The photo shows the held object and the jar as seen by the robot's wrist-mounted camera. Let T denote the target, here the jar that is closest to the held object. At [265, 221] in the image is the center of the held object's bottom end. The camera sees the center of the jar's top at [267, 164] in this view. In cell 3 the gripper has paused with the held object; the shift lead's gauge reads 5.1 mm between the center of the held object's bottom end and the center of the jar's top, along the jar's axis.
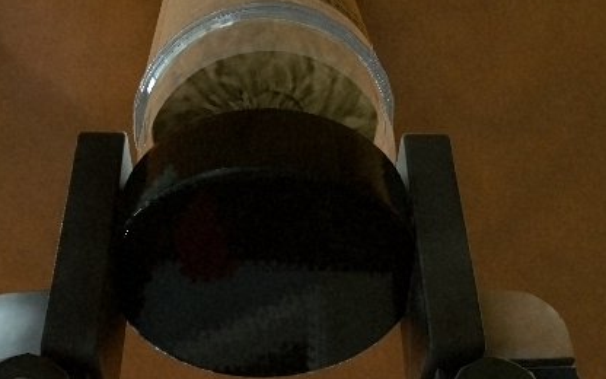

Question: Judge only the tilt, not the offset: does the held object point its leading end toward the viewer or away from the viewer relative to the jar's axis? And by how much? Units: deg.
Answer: 13 deg toward

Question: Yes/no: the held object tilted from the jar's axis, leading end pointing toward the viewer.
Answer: Yes

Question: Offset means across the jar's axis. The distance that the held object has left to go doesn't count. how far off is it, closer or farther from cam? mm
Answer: farther, 7.2 mm

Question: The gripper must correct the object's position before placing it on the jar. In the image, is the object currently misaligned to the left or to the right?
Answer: To the left

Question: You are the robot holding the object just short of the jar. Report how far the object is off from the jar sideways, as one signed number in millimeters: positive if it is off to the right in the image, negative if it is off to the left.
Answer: -0.9 mm

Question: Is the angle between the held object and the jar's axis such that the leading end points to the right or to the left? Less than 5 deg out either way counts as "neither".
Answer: neither

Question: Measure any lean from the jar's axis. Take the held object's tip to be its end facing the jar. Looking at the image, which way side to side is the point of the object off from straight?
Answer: Right
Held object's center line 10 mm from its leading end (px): [265, 270]
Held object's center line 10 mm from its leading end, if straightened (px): [267, 258]
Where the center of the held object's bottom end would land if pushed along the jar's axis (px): [264, 204]
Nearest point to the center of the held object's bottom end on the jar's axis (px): [268, 180]
